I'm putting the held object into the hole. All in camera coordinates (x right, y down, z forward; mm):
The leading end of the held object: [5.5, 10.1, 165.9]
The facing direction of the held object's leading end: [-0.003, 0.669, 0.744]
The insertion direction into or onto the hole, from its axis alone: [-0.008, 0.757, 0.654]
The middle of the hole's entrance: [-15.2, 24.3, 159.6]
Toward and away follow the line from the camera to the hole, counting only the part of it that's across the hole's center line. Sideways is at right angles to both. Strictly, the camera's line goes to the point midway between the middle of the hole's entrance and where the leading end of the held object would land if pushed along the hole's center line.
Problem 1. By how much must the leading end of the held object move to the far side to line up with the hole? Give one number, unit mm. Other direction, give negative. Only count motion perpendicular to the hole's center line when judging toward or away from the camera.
-13
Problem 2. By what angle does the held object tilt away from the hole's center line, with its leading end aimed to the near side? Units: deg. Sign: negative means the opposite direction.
-7
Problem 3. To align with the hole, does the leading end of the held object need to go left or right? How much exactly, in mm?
left, 21 mm
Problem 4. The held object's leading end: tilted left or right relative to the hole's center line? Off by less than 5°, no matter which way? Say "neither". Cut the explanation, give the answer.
neither
